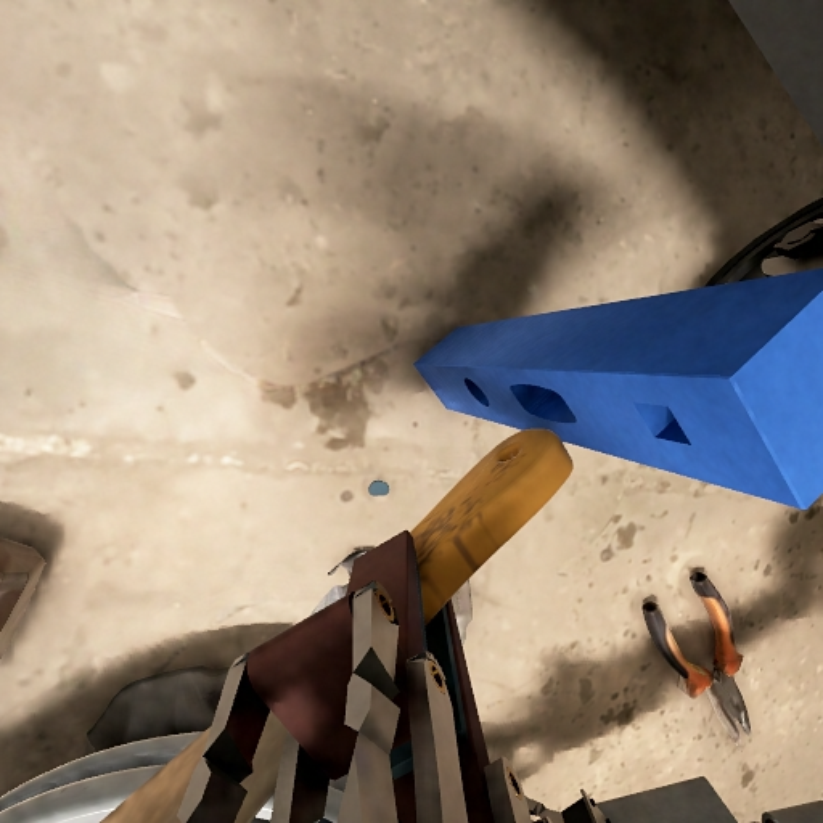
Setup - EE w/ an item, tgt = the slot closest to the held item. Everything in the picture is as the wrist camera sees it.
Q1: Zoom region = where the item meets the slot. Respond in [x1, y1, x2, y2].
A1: [350, 320, 720, 690]
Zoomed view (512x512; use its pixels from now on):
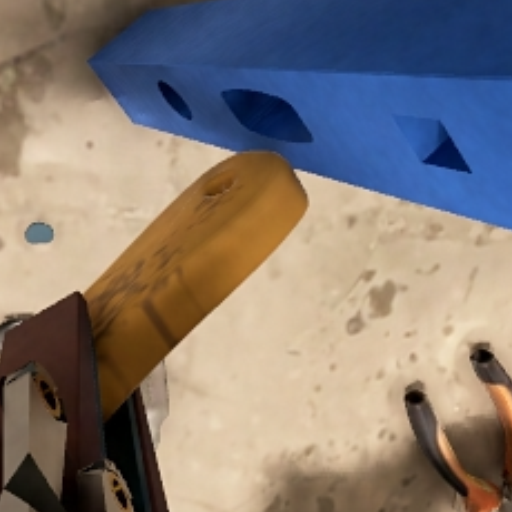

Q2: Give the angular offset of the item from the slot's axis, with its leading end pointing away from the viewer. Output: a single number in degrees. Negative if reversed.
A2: 16

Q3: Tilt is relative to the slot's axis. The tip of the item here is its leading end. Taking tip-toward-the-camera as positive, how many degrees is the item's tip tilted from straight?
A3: -16 degrees

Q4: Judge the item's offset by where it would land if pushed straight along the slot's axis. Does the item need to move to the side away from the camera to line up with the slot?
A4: No

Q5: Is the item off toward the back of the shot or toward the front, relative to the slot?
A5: Toward the back

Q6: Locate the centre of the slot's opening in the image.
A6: (263, 115)

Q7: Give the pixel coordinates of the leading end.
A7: (272, 170)

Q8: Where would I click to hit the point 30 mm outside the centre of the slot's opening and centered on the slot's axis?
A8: (182, 186)

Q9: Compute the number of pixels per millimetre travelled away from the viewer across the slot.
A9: 1.3

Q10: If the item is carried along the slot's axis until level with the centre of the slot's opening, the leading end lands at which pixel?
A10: (292, 153)

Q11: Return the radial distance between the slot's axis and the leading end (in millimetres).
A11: 13.6 mm
